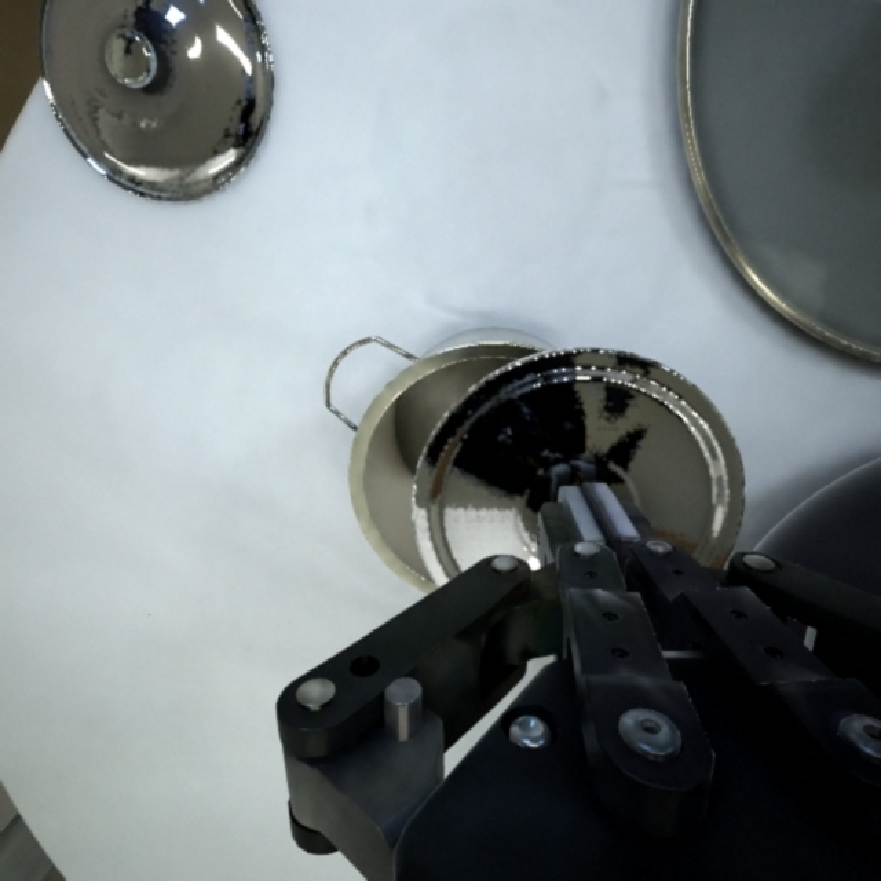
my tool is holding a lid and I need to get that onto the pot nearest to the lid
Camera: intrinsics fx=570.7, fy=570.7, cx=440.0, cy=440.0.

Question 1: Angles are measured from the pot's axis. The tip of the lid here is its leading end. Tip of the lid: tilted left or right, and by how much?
Left by 3°
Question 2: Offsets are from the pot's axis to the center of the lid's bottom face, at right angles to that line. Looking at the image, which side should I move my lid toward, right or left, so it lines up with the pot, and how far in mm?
Left, 25.0 mm
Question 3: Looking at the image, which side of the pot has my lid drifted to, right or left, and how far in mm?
Right, 25.0 mm
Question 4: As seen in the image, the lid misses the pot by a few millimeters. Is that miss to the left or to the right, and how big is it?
To the right, 25.0 mm
